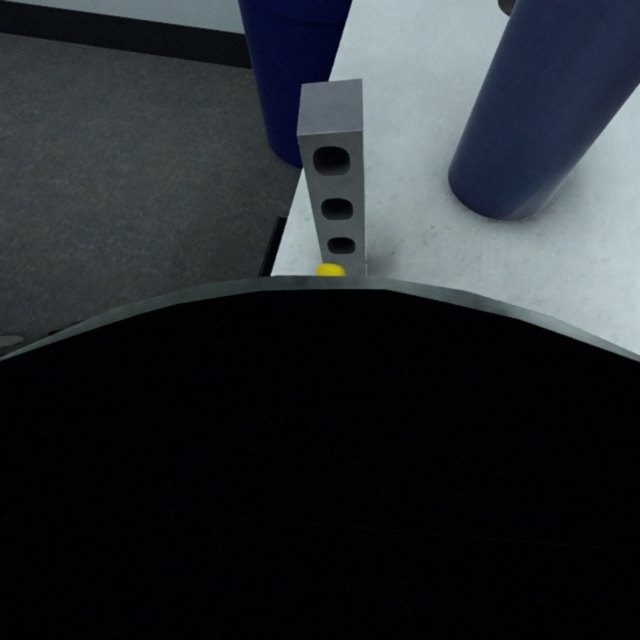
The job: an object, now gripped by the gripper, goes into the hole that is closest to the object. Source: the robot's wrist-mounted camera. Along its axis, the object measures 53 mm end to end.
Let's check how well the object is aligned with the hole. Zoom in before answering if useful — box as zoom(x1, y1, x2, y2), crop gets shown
zoom(270, 180, 400, 310)
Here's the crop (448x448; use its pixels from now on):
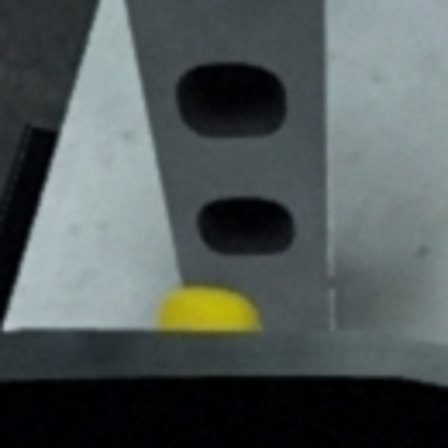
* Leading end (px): (212, 304)
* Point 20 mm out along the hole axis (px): (227, 225)
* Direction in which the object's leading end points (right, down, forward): [0.10, -0.92, 0.38]
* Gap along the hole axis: 0.030 m

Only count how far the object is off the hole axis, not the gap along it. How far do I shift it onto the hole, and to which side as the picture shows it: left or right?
1 mm to the right

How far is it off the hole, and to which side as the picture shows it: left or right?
1 mm to the left

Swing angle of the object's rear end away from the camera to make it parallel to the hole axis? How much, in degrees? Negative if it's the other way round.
-4

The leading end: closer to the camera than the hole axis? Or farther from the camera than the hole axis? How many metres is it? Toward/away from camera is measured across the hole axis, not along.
Farther, 0.003 m

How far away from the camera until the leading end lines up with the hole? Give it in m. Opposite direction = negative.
-0.003
